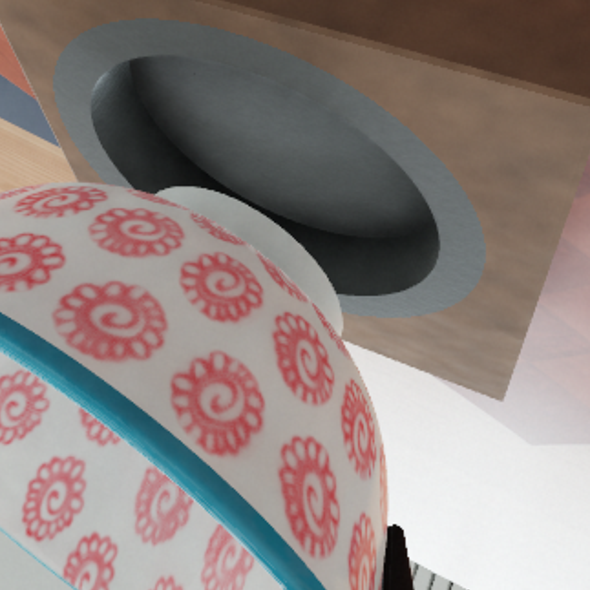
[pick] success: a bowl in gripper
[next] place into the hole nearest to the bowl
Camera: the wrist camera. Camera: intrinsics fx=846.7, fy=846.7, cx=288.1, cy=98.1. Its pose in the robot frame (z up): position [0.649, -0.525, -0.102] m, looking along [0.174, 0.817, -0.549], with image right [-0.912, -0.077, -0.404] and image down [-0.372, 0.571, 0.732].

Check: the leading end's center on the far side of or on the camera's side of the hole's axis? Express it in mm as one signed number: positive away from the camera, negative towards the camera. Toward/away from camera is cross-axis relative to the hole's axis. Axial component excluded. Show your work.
Leading end at (242, 271), hole at (256, 189)
Gap along the axis ≈ 16.4 mm
Pushed straight in, it lands at (273, 210)
Its miss has a component of 10.1 px away from the camera
Scale that way ≈ 2.0 px/mm
Offset = 10.1 / 2.0 = 5.0 mm
=> 5.0
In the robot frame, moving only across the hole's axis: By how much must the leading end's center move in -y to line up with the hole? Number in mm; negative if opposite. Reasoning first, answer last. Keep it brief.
Move right ≈ -5.5 mm, along [-0.99, 0.17, 0.00]
Move away from the camera ≈ -5.1 mm, along [0.17, 0.99, 0.00]
y: -5.5 × 0.17 + -5.1 × 0.99 = -6.0 mm
=> 6.0
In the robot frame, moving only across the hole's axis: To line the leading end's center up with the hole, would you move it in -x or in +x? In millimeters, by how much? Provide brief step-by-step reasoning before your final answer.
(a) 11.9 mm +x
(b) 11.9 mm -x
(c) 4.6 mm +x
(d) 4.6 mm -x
Move right ≈ -5.5 mm, along [-0.99, 0.17, 0.00]
Move away from the camera ≈ -5.1 mm, along [0.17, 0.99, 0.00]
x: -5.5 × -0.99 + -5.1 × 0.17 = 4.6 mm
=> c
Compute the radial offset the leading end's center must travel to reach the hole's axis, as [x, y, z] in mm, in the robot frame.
[4.6, -5.9, 0.0]
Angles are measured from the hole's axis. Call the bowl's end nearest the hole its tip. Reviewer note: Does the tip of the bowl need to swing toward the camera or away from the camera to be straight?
The tip needs to swing 6° toward the camera.
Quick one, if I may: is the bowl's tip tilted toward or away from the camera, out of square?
Away
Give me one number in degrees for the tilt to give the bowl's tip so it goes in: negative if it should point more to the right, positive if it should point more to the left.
+9°
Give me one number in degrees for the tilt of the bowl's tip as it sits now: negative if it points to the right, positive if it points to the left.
-9°
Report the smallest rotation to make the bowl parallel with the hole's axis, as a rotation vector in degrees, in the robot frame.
[-8, -7, 0]
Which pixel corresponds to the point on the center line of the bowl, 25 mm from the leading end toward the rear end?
(174, 362)
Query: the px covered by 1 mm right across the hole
4.5
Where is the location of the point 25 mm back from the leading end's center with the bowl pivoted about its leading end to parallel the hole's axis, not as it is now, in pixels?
(188, 376)
